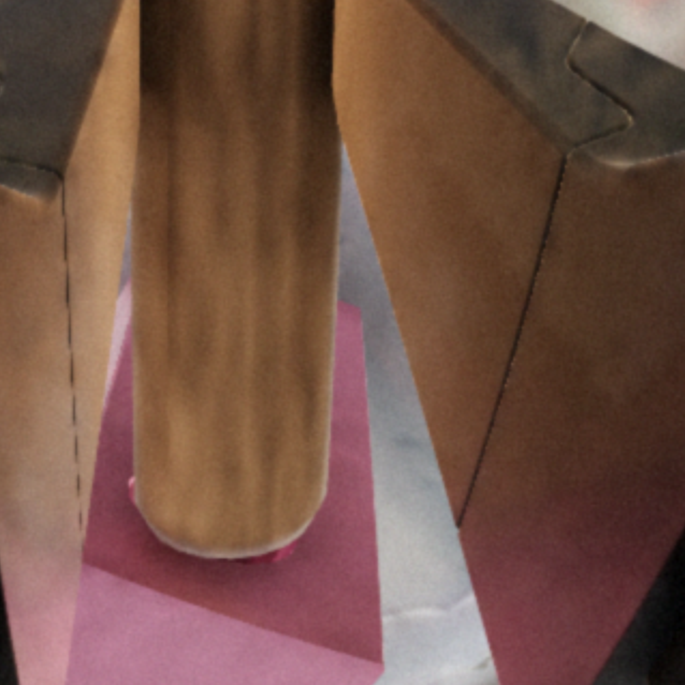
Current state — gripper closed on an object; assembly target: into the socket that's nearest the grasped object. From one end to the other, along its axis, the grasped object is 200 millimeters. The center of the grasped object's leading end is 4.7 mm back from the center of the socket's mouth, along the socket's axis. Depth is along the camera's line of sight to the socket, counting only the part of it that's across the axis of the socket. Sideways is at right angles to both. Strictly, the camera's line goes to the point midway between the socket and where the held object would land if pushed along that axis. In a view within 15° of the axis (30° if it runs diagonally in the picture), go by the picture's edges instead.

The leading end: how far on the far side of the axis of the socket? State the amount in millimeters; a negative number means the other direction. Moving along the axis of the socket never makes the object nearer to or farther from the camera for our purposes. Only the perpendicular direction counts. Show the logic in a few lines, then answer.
Leading end at (229, 523), socket at (214, 513)
Gap along the axis ≈ 4.7 mm
Pushed straight in, it lands at (212, 549)
Its miss has a component of 32.5 px towards the camera
Scale that way ≈ 4.94 px/mm
Offset = 32.5 / 4.94 = 6.6 mm
Final answer: -6.6

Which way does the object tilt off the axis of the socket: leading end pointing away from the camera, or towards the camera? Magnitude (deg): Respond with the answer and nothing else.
away, 13°

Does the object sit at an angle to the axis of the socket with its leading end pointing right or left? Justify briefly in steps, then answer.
Leading end at (229, 523)
50 mm back along its center line: (234, 156)
If it were straight, that would be at (439, 174)
The difference has a component of 183.0 px left
At about 10.15 px/mm, that's 183.0 / 10.15 = 18.0 mm
Its back end leans asin(18.0 / 50) = 21° that way, so its leading end points right
Final answer: right

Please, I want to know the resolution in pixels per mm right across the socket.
8.1
